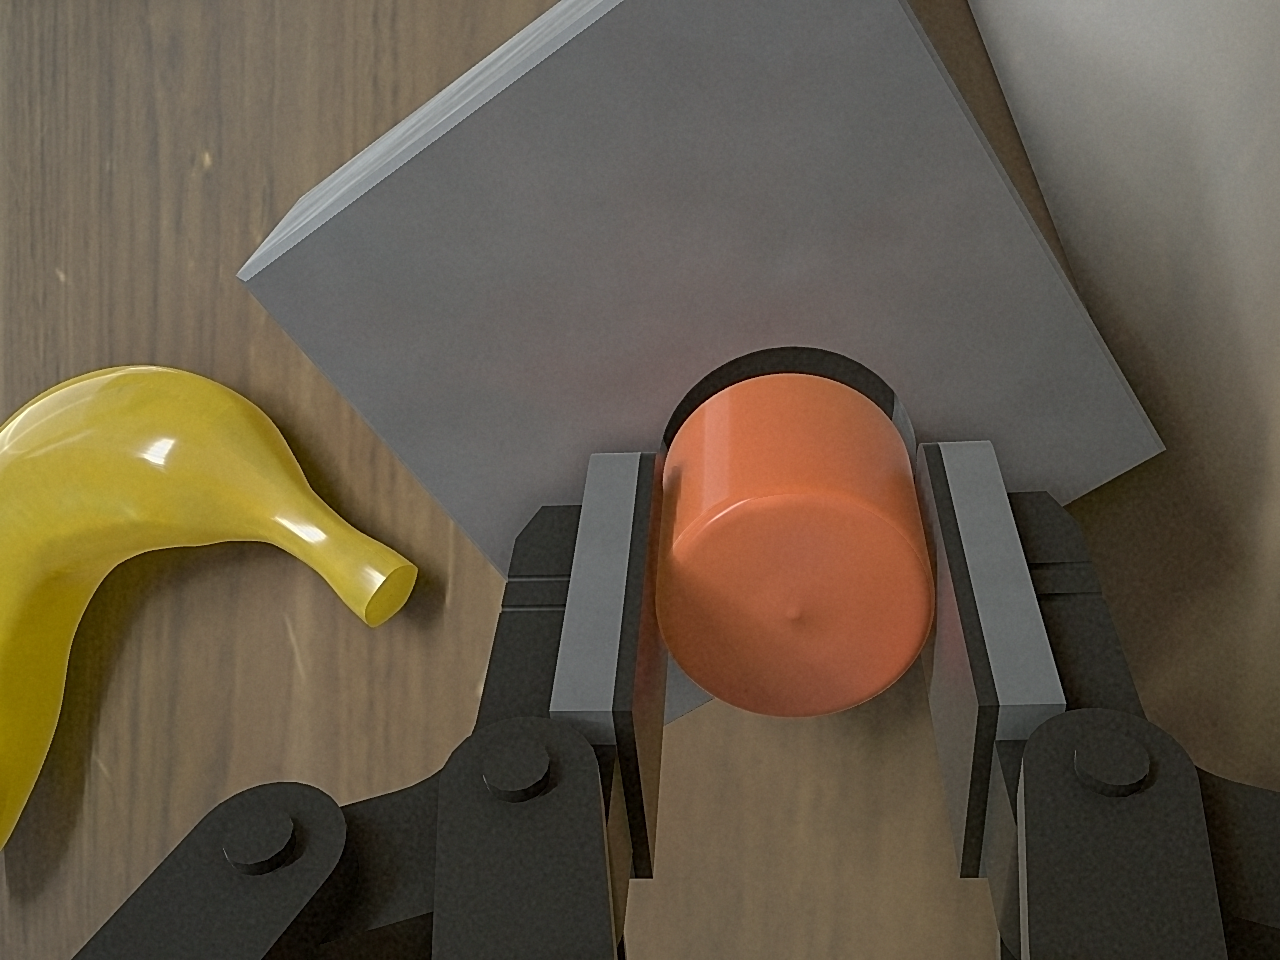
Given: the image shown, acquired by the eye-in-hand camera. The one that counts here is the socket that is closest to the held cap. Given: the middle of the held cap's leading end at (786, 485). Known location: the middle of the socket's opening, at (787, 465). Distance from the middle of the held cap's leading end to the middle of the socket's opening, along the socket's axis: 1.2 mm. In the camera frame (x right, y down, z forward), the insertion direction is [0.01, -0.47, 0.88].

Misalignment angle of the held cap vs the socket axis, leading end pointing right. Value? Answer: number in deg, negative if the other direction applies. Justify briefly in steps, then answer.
Leading end at (786, 485)
20 mm back along its center line: (792, 585)
If it were straight, that would be at (804, 583)
The difference has a component of 12.0 px left
At about 10.38 px/mm, that's 12.0 / 10.38 = 1.2 mm
Its tail end leans asin(1.2 / 20) = 3° that way, so its leading end points right
=> 3
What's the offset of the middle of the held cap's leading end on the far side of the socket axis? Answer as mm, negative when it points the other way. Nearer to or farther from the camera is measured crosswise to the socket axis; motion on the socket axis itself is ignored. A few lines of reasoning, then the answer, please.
Leading end at (786, 485), socket at (787, 465)
Gap along the axis ≈ 1.2 mm
Pushed straight in, it lands at (785, 480)
Its miss has a component of 13.6 px to the far side
Scale that way ≈ 7.95 px/mm
Offset = 13.6 / 7.95 = 1.7 mm
=> 1.7
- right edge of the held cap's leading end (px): (910, 465)
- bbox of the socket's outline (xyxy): [659, 347, 916, 574]
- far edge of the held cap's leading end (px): (805, 587)
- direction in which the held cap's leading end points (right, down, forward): [0.07, -0.48, 0.88]
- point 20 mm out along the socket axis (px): (805, 561)
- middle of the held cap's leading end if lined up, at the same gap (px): (788, 471)
